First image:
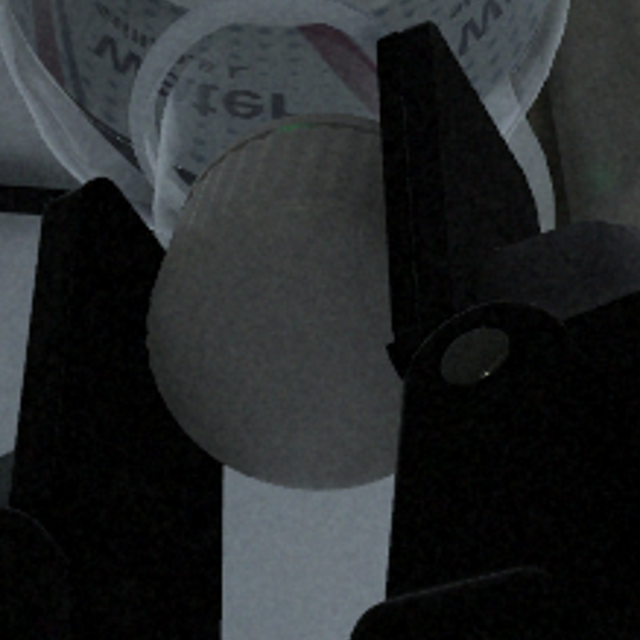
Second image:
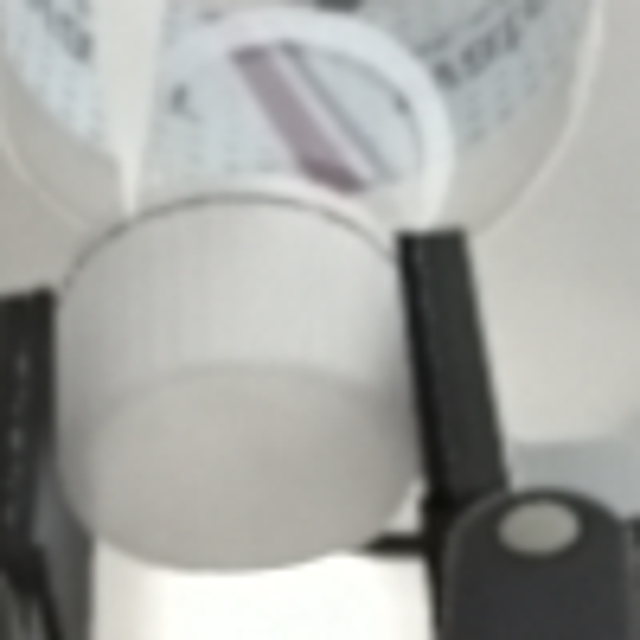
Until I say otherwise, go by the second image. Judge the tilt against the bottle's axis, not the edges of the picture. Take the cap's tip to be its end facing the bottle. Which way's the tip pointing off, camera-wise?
Toward the camera.
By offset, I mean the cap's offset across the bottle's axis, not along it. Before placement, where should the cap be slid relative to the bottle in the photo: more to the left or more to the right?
It should be slid more to the right.
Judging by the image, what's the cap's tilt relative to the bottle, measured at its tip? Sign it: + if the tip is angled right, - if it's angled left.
-3°
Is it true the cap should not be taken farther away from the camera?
No
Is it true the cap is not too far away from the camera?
Yes
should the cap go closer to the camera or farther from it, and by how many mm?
farther from the camera, 1.8 mm
